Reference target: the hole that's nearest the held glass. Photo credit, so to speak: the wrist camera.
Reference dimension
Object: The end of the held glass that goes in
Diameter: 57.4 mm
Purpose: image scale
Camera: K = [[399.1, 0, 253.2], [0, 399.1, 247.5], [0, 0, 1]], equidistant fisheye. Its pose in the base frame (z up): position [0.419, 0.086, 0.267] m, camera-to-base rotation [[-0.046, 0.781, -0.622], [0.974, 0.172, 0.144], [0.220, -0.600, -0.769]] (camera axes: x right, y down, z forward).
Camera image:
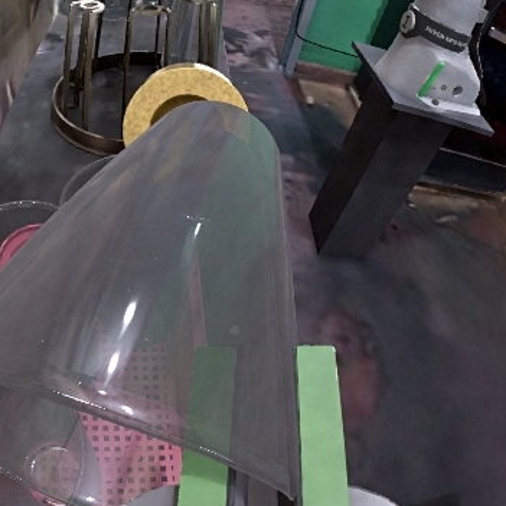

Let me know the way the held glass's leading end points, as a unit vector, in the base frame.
[-0.97, 0.10, -0.20]
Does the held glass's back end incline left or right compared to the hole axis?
left
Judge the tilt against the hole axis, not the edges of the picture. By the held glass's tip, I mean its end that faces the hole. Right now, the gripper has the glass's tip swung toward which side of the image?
Right
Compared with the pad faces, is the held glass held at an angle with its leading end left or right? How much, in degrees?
right, 4 degrees
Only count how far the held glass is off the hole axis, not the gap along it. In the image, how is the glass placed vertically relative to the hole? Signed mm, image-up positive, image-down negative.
+25 mm
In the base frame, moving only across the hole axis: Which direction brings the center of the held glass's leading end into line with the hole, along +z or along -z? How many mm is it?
-z, 24 mm
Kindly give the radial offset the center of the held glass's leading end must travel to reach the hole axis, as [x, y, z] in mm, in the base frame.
[10.4, -4.1, -24.2]
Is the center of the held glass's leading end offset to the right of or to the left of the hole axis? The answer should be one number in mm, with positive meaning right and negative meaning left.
10
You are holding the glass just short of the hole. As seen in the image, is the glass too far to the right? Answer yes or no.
Yes
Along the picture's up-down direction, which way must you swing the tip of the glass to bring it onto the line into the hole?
Downward
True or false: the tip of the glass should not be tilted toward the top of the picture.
True
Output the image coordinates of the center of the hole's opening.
(186, 131)
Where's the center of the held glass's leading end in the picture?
(212, 164)
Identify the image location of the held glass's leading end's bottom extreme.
(216, 220)
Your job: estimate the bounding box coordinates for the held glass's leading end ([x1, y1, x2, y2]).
[147, 99, 281, 220]
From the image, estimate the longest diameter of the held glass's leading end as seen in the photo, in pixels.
136 px
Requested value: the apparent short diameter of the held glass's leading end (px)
118 px
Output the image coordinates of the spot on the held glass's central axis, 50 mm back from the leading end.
(180, 243)
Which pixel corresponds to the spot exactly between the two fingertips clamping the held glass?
(264, 384)
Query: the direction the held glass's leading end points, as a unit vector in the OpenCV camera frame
[0.10, -0.62, 0.78]
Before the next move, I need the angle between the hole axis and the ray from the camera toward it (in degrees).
14 degrees
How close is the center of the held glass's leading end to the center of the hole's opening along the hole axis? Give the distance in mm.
Can't tell exactly from nearly end-on: probably 128 to 160 mm. A look from the side would help.
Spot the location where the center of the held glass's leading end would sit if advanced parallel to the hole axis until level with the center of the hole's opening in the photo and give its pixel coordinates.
(198, 98)
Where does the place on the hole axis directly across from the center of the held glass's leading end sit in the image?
(191, 222)
